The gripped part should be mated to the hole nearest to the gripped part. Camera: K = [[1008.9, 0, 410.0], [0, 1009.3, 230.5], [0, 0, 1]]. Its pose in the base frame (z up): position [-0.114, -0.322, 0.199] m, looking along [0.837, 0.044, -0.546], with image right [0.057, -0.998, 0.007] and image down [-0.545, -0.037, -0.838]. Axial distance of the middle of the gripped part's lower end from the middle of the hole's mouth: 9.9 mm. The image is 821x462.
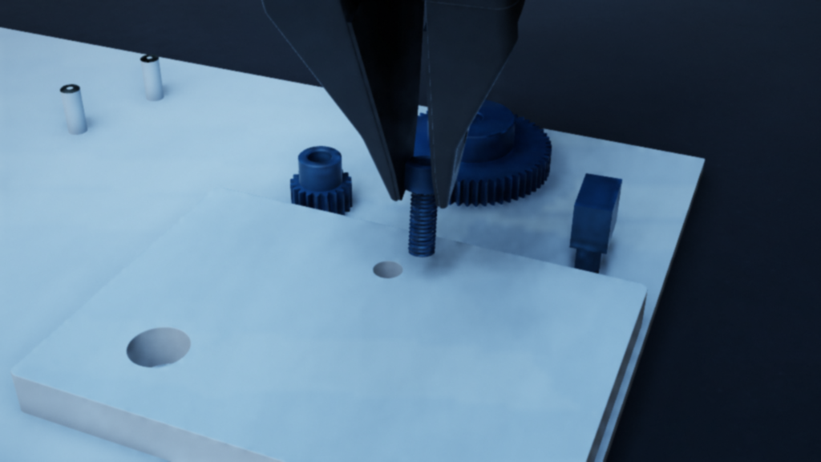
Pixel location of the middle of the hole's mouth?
(388, 269)
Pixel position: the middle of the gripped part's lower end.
(421, 251)
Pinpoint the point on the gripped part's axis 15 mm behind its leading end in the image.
(424, 204)
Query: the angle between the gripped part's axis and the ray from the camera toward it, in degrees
68 degrees
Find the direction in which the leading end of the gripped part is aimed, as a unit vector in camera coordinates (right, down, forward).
[-0.05, 0.93, 0.36]
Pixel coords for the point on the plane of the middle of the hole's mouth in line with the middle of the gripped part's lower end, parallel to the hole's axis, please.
(420, 279)
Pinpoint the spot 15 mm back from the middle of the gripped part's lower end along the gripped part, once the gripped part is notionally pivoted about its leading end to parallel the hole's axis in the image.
(422, 209)
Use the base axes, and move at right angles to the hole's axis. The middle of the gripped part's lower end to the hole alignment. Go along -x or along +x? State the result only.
+x
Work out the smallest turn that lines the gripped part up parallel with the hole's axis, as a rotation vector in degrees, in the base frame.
[-2, -12, 0]
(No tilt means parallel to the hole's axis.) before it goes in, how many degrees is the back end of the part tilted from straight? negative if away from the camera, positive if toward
-12°
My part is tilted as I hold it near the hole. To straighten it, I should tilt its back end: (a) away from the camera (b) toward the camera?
b
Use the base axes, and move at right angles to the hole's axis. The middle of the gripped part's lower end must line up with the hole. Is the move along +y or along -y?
+y
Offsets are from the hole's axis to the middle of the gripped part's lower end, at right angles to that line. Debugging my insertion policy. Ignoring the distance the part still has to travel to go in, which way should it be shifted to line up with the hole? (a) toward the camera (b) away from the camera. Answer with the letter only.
b
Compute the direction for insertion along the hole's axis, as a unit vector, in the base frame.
[0.00, 0.00, -1.00]
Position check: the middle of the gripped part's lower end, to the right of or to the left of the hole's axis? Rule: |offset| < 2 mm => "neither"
right
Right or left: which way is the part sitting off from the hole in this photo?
right
